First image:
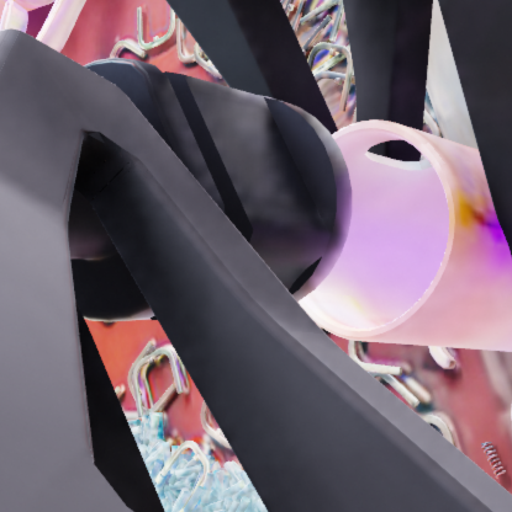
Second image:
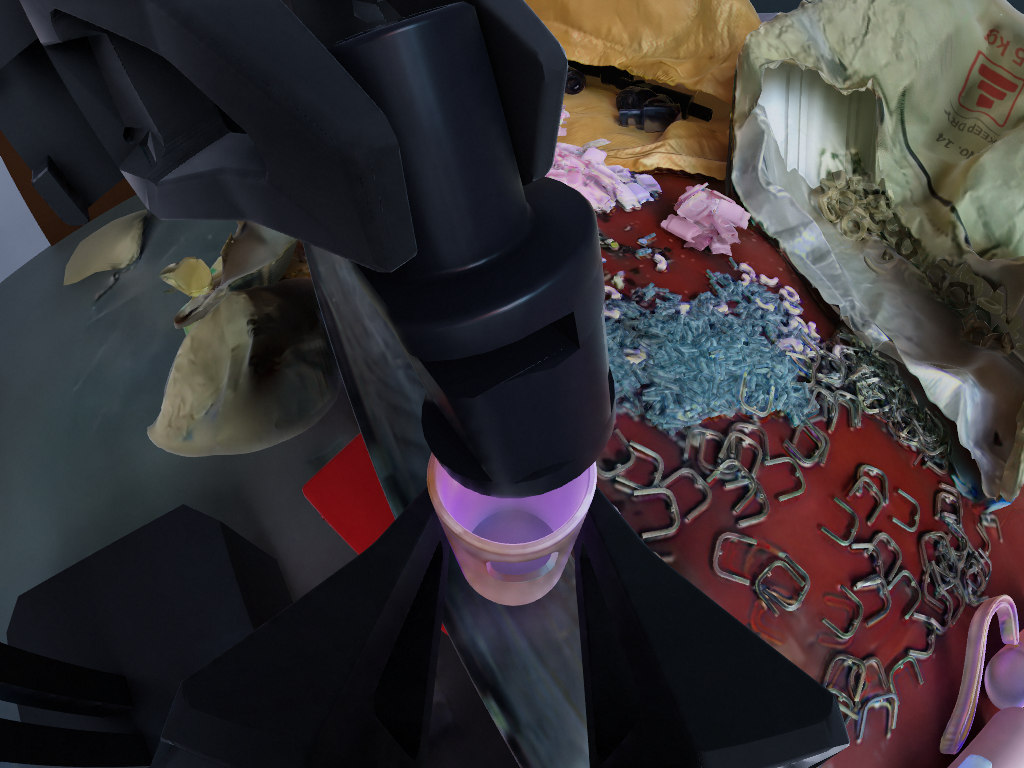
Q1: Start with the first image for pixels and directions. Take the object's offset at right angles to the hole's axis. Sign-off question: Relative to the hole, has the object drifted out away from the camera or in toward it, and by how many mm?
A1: Out away from the camera, 1.6 mm
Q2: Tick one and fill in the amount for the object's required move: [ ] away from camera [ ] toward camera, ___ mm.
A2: Toward camera, 1.6 mm
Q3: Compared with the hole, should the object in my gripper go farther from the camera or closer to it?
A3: It should go closer to the camera.
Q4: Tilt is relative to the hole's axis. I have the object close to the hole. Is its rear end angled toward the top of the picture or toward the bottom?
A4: Bottom
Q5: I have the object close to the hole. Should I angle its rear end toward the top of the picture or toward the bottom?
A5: Top
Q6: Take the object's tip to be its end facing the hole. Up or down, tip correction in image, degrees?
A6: Down 2.8°
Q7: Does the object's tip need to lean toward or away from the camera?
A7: It needs to lean toward the camera.
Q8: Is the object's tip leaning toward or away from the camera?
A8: It's leaning away from the camera.
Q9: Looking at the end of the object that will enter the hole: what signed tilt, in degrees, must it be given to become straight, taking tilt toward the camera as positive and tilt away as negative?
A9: 12.7°
